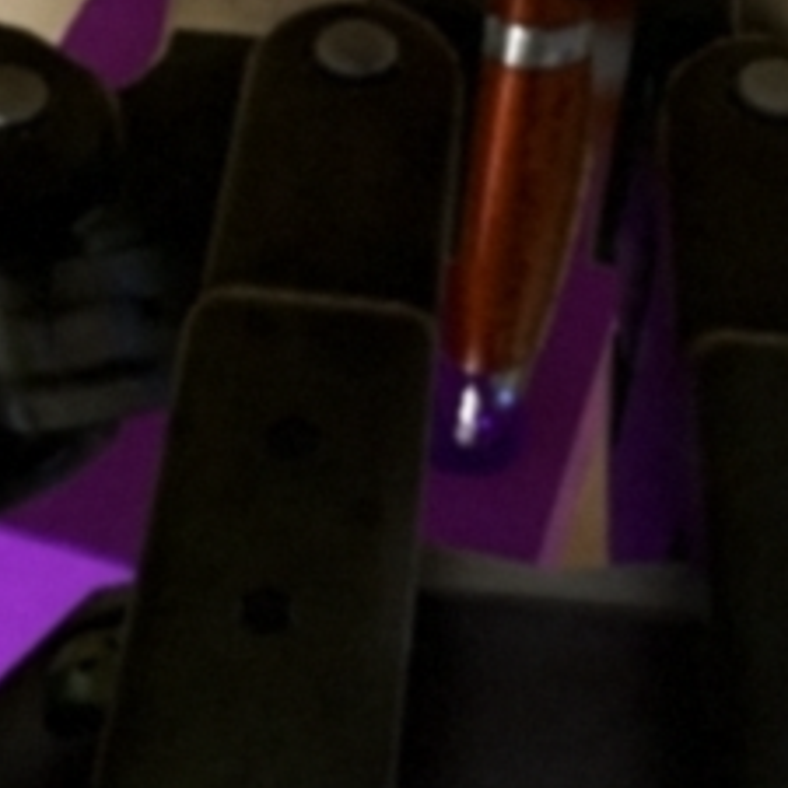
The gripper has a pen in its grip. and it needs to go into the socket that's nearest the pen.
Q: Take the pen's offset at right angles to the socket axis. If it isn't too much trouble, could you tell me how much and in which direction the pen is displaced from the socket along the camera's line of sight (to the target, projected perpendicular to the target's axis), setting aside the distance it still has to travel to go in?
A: 5 mm toward the camera

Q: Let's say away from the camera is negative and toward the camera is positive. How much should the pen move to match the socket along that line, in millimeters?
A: -5 mm

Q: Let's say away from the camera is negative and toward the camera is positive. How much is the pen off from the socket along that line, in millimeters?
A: +5 mm
